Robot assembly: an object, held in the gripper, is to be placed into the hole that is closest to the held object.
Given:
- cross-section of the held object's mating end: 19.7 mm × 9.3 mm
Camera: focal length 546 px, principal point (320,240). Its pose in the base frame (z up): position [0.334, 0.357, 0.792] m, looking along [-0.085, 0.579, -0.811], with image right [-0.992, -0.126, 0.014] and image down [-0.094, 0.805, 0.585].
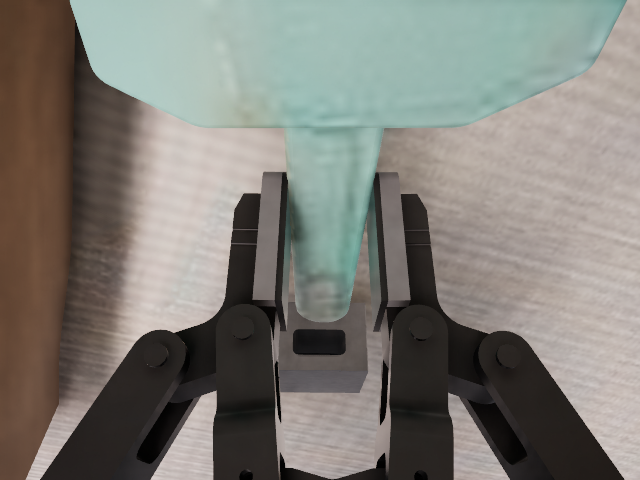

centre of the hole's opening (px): (319,341)
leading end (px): (322,313)
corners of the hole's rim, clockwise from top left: (293,329), (345,329), (345,355), (292,354)
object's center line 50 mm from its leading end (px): (328,207)
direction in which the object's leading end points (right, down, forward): [-0.03, 0.68, 0.73]
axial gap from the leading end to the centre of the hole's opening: 30.7 mm
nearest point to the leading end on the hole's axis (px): (322,313)
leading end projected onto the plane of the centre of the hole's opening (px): (319,341)

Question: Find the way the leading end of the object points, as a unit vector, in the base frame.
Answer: [-0.10, 0.98, -0.20]

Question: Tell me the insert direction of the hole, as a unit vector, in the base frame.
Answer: [-0.08, 0.90, -0.43]

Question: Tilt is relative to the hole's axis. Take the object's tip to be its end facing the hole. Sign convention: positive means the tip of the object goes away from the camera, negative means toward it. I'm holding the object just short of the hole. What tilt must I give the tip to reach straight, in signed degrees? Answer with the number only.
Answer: 14

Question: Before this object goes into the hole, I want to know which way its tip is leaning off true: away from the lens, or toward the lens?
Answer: Toward the lens

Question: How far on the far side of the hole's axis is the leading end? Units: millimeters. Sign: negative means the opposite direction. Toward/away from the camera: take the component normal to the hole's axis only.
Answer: 0.1

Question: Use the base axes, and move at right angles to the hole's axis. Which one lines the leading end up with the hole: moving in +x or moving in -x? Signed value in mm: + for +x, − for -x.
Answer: 0.0

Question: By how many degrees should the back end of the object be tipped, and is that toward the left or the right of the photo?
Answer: 2°, toward the right.

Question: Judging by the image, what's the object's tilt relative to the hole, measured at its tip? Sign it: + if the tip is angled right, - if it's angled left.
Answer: 2°
